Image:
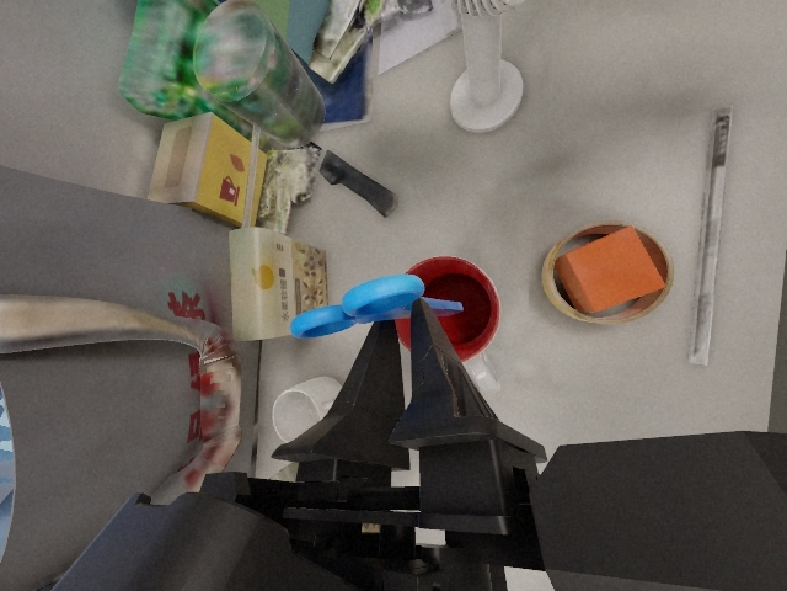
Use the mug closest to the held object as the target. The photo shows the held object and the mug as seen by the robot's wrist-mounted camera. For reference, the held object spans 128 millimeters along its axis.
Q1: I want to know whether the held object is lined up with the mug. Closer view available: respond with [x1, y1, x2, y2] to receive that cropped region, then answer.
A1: [330, 190, 560, 420]
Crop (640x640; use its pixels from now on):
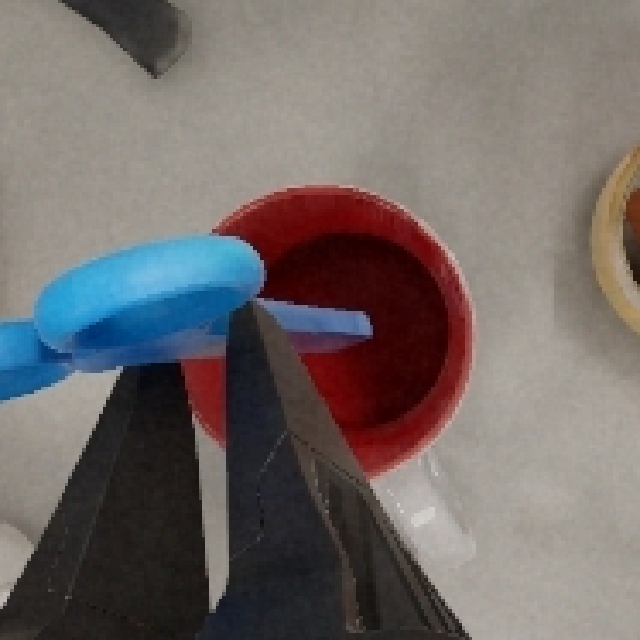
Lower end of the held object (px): (354, 332)
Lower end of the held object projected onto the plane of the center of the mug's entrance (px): (354, 332)
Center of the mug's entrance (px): (313, 335)
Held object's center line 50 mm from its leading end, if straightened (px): (332, 337)
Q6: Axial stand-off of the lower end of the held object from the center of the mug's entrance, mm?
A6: Can't tell exactly when looking along the axis: roughly 0 to 14 mm. A side view would help.
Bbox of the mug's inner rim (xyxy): [177, 194, 464, 479]
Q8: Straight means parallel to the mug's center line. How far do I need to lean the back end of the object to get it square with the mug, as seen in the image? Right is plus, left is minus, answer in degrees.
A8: 17°
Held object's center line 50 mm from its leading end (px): (262, 331)
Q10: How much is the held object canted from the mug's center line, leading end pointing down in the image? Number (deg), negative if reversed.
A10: 1
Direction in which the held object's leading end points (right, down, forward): [0.57, 0.05, 0.82]
